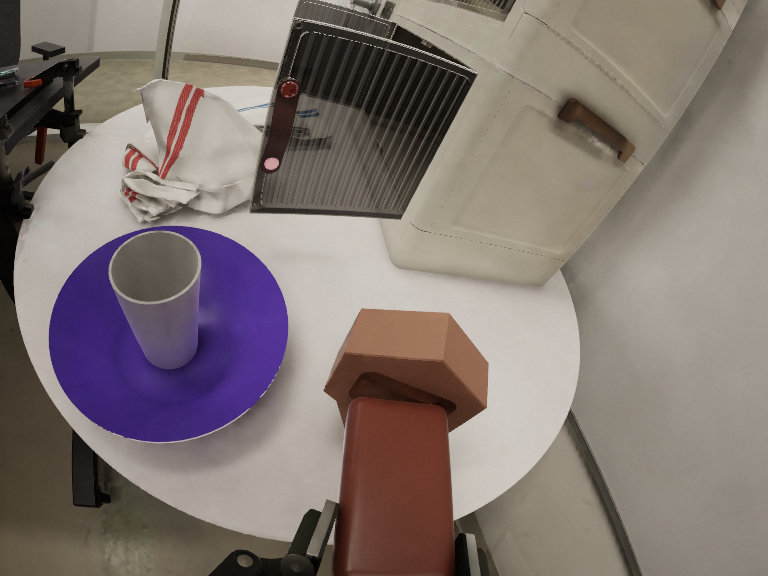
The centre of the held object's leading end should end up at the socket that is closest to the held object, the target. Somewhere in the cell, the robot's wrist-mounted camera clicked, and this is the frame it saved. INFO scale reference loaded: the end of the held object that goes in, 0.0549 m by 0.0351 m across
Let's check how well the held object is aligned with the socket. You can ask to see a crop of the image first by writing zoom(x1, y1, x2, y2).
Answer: zoom(210, 226, 560, 576)
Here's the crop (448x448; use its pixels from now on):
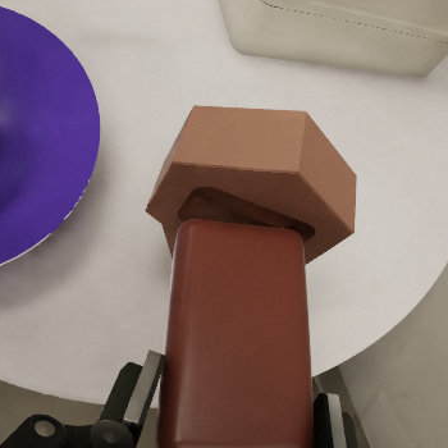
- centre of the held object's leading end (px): [237, 236]
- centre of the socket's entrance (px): [244, 225]
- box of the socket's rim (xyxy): [172, 181, 323, 259]
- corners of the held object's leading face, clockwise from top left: [187, 214], [297, 226], [279, 254], [181, 244]
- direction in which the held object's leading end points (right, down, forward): [0.04, -0.66, 0.75]
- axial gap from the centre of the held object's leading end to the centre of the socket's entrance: 8 mm
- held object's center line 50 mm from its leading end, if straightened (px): [211, 340]
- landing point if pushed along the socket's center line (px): [240, 222]
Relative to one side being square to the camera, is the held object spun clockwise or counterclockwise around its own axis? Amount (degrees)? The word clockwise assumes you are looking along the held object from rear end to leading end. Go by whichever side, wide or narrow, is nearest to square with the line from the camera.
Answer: clockwise, 10.7°
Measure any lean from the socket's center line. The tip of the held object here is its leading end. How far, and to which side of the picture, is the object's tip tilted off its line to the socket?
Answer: 10.3° to the left
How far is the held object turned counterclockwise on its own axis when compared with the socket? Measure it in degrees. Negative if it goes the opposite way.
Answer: 12.0
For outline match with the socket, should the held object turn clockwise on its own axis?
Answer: yes
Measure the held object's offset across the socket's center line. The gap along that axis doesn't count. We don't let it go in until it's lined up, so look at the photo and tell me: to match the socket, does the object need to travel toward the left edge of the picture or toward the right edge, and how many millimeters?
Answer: Toward the right edge, 2 mm
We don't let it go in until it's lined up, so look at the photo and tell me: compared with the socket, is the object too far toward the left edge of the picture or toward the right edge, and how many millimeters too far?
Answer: Toward the left edge, 2 mm
